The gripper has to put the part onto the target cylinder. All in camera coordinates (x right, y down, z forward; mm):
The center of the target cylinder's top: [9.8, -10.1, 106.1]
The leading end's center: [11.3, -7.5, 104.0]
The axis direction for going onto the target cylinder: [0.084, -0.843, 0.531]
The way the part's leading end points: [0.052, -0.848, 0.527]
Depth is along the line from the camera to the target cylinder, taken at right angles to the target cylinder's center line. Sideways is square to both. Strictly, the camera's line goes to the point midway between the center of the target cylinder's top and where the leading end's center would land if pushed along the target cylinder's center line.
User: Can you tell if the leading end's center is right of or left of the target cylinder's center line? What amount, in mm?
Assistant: 1.8 mm right
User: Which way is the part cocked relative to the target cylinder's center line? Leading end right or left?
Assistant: left
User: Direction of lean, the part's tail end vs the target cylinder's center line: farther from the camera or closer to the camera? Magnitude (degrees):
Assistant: 0°
